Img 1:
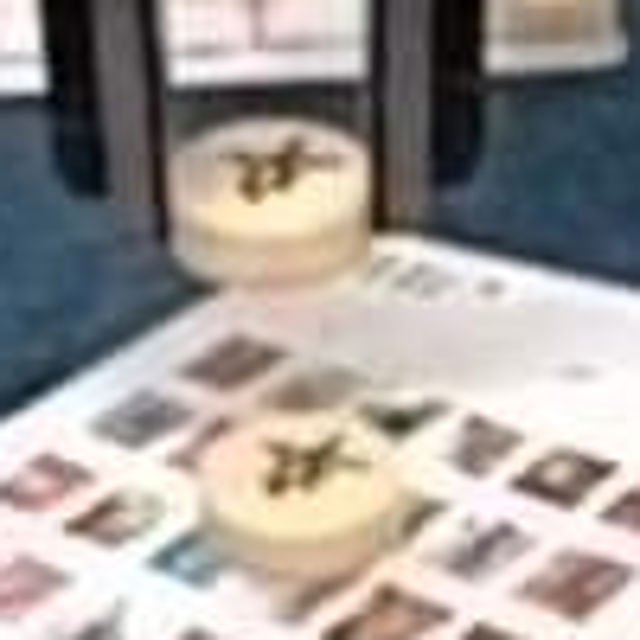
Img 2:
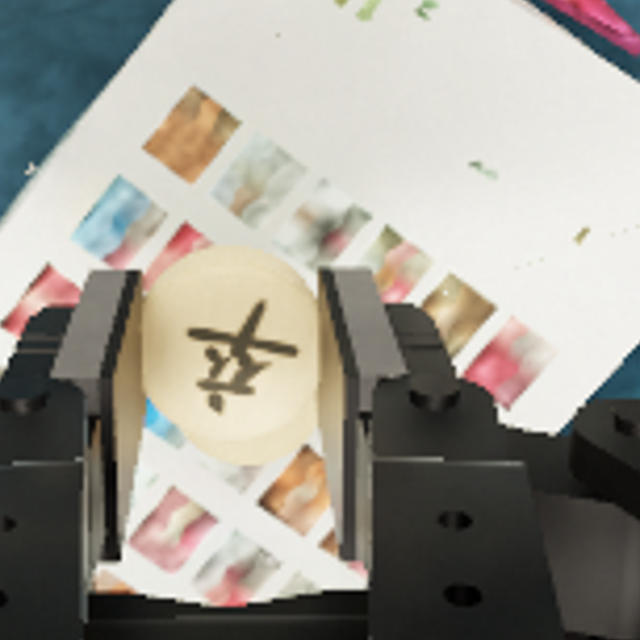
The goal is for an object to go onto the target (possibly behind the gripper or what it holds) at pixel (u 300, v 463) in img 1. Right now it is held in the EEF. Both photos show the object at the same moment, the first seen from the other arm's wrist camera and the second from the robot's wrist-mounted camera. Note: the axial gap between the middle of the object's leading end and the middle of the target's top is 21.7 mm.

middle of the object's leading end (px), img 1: x=271, y=238
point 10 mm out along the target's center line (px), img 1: x=298, y=391
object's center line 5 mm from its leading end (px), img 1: x=270, y=203
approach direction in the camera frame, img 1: [0.03, 0.90, 0.44]
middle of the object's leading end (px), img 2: x=230, y=329
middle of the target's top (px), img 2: x=248, y=393
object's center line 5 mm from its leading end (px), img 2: x=230, y=342
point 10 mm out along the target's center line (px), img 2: x=249, y=415
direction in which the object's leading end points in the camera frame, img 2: [-0.02, -0.25, 0.97]
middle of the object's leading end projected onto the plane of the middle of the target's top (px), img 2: x=231, y=291
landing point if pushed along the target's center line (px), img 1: x=277, y=392

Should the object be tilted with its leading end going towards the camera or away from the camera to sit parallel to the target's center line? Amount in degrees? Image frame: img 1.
towards, 5 degrees

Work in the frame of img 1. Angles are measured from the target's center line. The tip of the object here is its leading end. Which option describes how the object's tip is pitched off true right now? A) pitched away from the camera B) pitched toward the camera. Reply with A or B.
A

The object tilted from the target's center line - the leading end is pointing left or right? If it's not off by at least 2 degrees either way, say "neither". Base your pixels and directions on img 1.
neither

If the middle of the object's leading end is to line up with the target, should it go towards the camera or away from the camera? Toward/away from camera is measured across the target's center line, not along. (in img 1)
towards

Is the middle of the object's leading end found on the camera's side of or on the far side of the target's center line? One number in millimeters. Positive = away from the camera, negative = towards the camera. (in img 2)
-16.8

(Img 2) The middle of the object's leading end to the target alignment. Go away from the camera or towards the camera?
away
